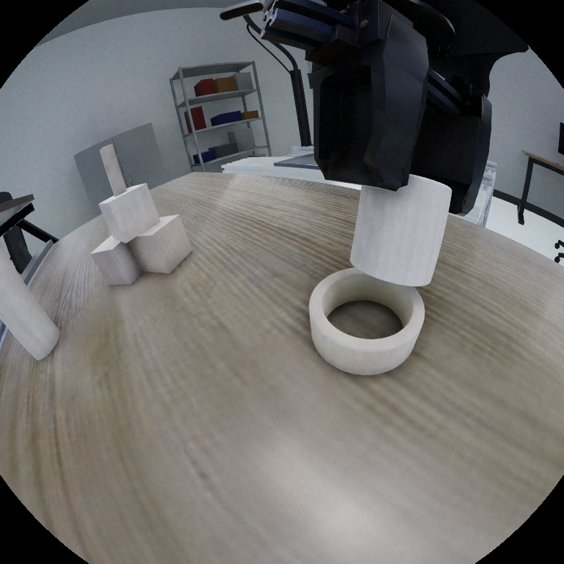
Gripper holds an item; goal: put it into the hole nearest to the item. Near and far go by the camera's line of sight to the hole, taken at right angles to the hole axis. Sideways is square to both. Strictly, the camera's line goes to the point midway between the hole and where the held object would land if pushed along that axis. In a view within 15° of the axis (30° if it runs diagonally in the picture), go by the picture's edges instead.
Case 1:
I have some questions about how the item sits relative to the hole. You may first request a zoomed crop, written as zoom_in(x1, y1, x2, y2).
zoom_in(210, 100, 480, 370)
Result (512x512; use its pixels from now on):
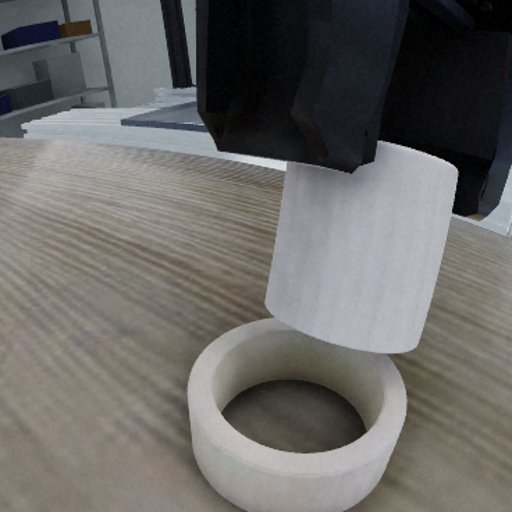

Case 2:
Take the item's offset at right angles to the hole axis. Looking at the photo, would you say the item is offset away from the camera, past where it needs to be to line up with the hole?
Yes

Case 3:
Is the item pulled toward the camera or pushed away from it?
pushed

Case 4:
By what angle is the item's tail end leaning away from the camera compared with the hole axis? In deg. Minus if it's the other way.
18.2

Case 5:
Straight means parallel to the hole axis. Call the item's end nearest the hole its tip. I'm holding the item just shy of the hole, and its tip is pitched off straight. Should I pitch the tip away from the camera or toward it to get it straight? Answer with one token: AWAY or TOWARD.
AWAY

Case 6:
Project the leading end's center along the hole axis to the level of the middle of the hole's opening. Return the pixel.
(335, 360)

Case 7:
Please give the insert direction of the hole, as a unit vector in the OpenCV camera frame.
[0.15, 0.78, 0.61]

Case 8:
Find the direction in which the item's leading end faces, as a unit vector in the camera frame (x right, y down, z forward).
[-0.08, 0.91, 0.41]

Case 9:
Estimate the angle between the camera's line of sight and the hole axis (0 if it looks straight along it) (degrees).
46.9

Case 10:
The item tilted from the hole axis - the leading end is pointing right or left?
left

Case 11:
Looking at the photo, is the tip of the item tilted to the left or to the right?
To the left.

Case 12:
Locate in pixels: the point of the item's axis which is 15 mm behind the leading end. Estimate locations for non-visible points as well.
(360, 236)

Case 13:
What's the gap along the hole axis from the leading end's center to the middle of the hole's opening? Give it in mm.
10 mm

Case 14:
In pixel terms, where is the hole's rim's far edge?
(309, 328)

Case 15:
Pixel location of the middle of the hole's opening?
(299, 380)
